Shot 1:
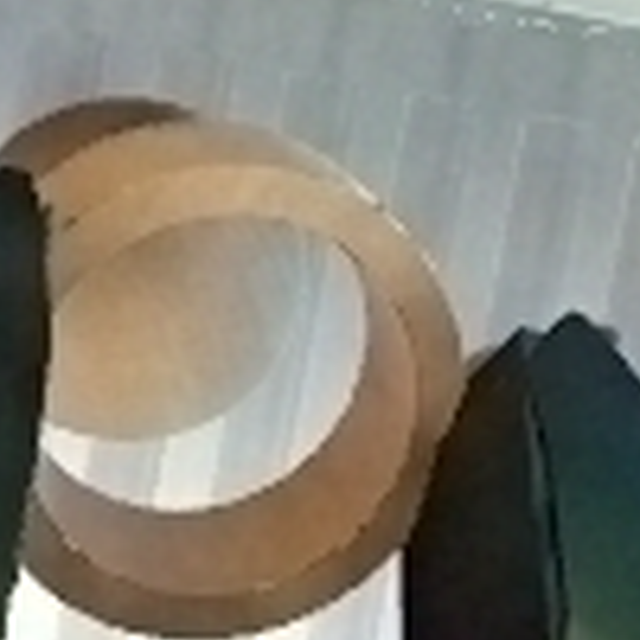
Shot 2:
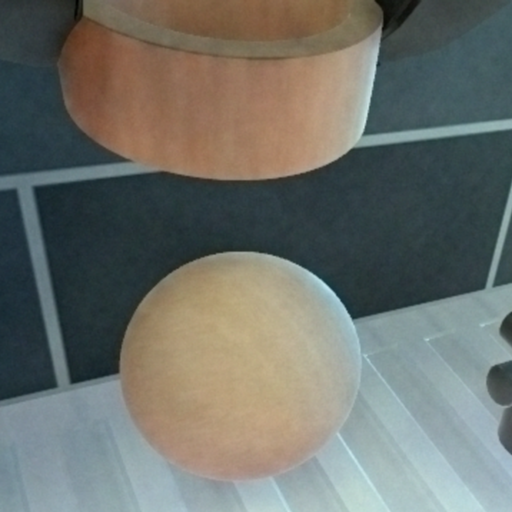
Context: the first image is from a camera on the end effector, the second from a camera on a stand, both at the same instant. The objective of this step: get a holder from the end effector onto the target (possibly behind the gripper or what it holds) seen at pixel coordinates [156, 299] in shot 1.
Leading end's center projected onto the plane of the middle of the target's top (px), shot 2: (224, 266)
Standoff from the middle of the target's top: 28.1 mm

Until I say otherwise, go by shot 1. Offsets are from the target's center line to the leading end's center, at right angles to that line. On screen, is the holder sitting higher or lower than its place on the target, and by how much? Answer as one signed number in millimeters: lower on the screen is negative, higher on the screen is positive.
+2.4 mm

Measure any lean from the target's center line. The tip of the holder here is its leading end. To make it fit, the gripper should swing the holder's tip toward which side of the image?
Left
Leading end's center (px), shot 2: (221, 97)
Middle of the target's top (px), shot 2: (242, 270)
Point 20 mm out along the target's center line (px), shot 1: (194, 345)
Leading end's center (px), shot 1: (192, 341)
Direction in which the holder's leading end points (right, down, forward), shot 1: [-0.20, -0.19, 0.96]
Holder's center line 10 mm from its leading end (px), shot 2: (222, 26)
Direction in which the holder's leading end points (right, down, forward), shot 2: [-0.17, 0.70, 0.70]
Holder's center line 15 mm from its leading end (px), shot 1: (222, 407)
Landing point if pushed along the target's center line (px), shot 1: (138, 278)
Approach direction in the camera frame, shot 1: [-0.24, -0.07, 0.97]

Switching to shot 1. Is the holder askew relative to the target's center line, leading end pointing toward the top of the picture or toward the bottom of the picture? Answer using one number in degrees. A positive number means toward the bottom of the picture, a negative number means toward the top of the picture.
-7

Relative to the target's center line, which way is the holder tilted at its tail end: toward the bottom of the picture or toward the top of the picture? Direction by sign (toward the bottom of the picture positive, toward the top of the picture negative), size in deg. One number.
7

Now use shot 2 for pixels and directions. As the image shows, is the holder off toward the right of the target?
No

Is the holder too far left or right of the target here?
left

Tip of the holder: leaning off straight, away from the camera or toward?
Away

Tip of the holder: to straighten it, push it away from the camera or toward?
Toward
